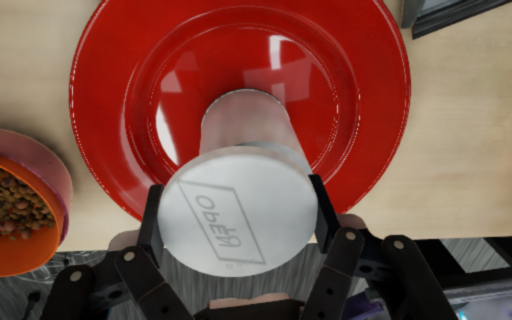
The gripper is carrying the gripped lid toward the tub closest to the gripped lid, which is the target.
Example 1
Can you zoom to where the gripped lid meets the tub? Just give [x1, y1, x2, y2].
[30, 20, 330, 320]
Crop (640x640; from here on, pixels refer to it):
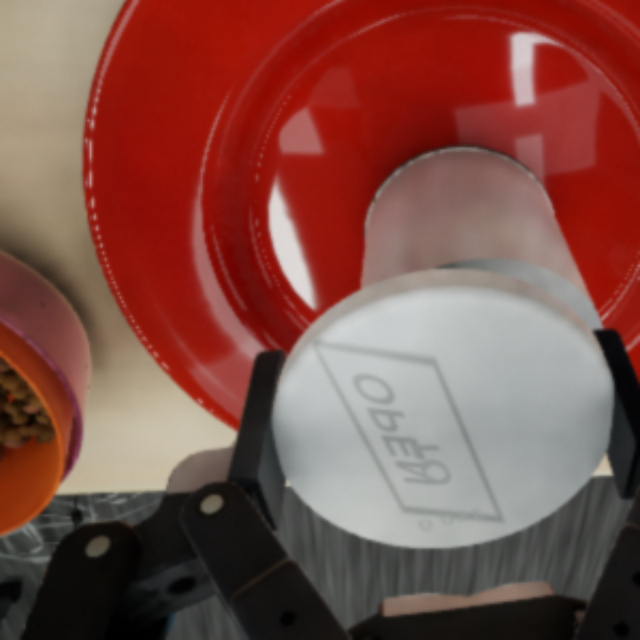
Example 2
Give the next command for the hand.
Shift the gripped lid 10.5 mm to the right and 12.0 mm away from the viewer. Then push it straight on.
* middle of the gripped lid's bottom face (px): (447, 412)
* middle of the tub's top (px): (481, 368)
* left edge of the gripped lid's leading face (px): (281, 436)
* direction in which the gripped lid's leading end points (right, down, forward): [-0.12, -0.52, 0.85]
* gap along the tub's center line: 29.1 mm
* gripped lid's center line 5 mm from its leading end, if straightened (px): (448, 427)
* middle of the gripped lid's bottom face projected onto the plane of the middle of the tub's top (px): (440, 340)
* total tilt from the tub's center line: 2°
